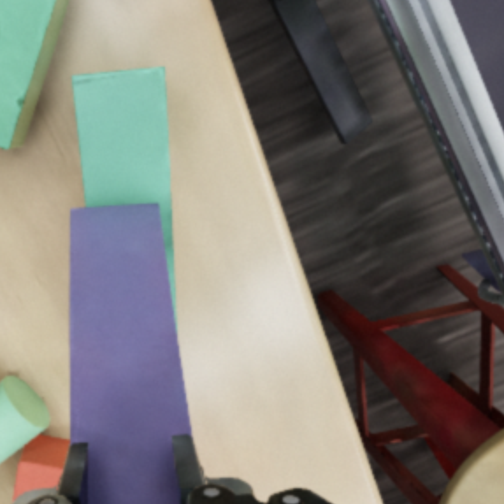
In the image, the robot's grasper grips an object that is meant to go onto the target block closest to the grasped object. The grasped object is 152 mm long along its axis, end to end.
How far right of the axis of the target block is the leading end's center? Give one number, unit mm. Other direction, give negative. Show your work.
Leading end at (121, 292), target block at (133, 266)
Gap along the axis ≈ 2.1 mm
Pushed straight on, it lands at (121, 291)
Its miss has a component of 12.4 px left
Scale that way ≈ 2.24 px/mm
Offset = 12.4 / 2.24 = 5.5 mm
=> -5.5

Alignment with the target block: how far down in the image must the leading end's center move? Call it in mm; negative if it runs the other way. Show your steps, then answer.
Leading end at (121, 292), target block at (133, 266)
Gap along the axis ≈ 2.1 mm
Pushed straight on, it lands at (121, 291)
Its miss has a component of 25.0 px down in the image
Scale that way ≈ 2.23 px/mm
Offset = 25.0 / 2.23 = 11.2 mm
=> -11.2

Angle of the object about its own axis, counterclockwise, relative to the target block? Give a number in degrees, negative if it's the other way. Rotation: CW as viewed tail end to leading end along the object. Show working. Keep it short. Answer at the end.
Across its leading end, its midline runs from (79, 295) to (162, 290)
Matched to the target block, that would run from (79, 295) to (162, 289)
So it's rolled about 1° clockwise
=> -1
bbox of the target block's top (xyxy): [69, 66, 182, 420]
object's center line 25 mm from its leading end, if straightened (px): (119, 309)
